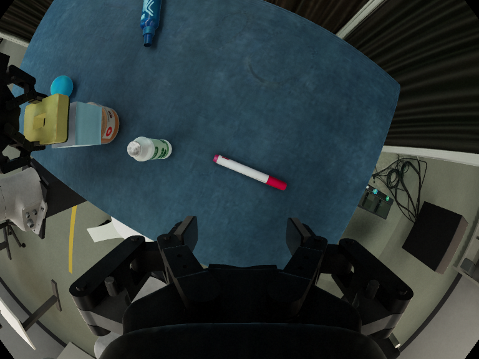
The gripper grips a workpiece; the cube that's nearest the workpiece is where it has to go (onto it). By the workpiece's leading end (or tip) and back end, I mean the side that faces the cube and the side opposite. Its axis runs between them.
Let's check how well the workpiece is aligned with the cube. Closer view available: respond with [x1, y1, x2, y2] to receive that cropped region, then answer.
[10, 50, 110, 150]
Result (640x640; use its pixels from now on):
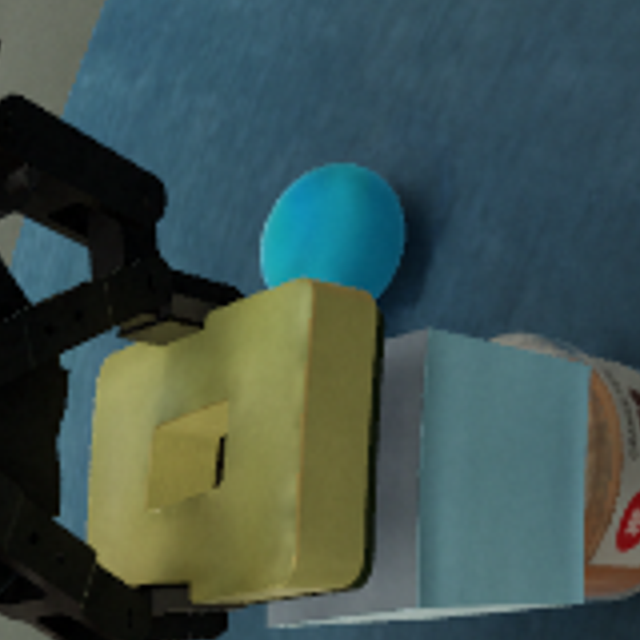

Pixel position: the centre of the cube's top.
(337,483)

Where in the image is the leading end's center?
(258,471)

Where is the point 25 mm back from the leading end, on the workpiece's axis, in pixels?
(186,466)

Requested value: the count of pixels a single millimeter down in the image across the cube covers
3.9

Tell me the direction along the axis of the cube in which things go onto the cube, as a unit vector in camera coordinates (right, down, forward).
[0.01, -0.16, 0.99]

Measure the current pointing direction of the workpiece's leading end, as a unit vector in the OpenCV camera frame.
[0.01, -0.16, 0.99]

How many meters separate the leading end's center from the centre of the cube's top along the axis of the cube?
0.017 m

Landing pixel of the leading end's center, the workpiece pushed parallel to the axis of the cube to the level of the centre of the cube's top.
(305,474)

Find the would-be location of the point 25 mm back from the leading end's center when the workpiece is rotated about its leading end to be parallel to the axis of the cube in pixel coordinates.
(185,467)

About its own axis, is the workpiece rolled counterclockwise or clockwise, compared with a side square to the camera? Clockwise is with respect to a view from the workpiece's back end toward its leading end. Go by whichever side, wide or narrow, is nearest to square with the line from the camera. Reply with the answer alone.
counterclockwise

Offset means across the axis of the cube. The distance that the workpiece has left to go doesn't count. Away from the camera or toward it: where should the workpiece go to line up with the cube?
Toward it

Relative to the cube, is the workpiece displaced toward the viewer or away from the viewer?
Away from the viewer
